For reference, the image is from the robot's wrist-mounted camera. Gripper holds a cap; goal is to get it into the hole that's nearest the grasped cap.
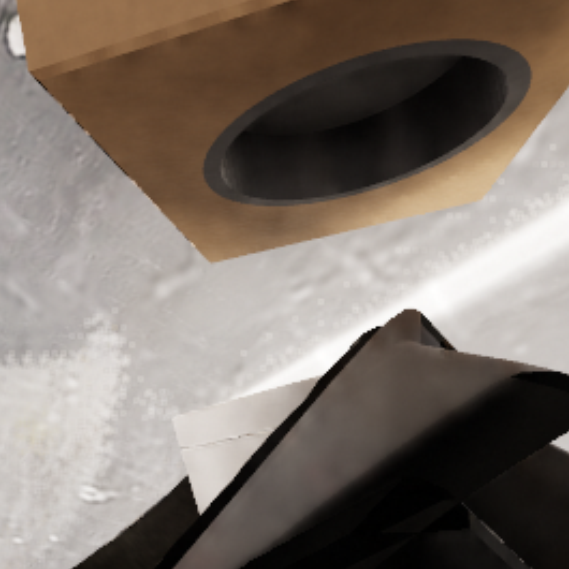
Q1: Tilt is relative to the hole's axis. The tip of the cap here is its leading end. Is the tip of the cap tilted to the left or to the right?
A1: The tip is tilted to the left.

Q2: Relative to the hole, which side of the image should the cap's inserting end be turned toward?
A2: Right

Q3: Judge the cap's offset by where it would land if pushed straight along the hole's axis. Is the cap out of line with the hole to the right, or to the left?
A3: left

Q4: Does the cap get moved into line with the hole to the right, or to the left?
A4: right

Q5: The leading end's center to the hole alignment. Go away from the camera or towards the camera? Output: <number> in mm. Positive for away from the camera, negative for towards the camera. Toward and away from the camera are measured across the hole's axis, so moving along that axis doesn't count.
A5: -7.6

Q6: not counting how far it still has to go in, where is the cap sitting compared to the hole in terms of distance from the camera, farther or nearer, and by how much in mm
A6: farther, 7.6 mm

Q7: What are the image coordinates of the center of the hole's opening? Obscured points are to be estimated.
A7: (356, 143)

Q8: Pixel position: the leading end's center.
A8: (280, 388)

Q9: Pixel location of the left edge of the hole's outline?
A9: (223, 179)

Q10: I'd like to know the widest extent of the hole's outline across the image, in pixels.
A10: 301 px

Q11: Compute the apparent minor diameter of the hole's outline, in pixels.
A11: 114 px

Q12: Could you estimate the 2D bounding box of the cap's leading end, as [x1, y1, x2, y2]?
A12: [172, 356, 393, 417]

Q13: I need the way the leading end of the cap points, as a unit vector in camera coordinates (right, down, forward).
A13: [-0.26, -0.96, 0.05]

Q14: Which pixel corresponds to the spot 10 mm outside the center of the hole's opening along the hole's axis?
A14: (371, 223)

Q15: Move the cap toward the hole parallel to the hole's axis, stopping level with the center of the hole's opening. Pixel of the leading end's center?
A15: (244, 196)

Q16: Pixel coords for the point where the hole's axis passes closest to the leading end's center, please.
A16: (399, 364)
